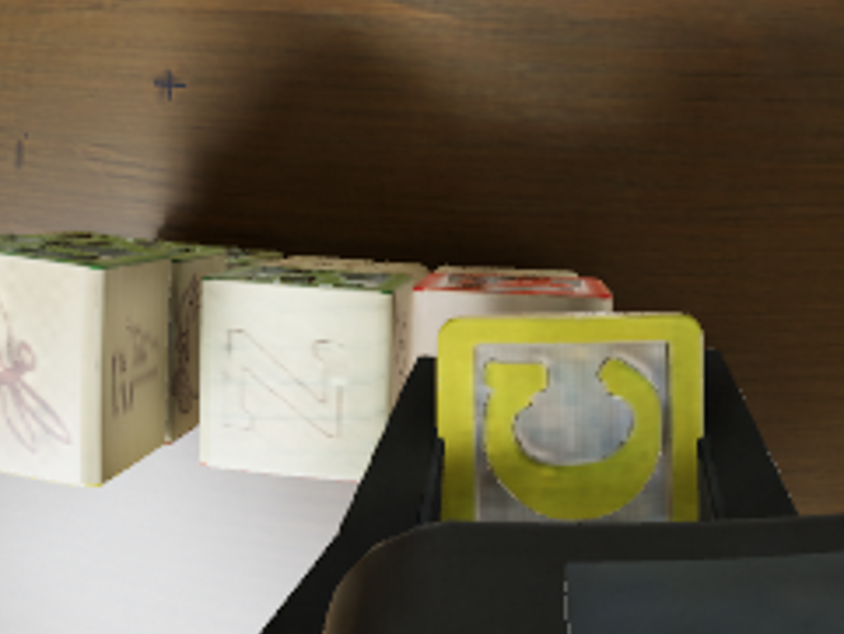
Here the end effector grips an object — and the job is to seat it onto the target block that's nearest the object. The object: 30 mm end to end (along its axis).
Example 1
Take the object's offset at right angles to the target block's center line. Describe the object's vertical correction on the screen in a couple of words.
Move it up
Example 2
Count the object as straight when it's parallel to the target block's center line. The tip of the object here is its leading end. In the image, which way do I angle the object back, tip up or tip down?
Tip up
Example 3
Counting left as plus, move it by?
8 mm
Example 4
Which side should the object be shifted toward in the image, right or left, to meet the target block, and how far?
Left, 8 mm
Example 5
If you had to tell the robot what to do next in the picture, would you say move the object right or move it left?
I'd say move it left.
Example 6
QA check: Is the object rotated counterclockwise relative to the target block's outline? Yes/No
Yes
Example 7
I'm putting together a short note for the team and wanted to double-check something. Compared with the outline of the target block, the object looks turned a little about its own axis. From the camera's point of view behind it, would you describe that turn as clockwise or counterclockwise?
Counterclockwise
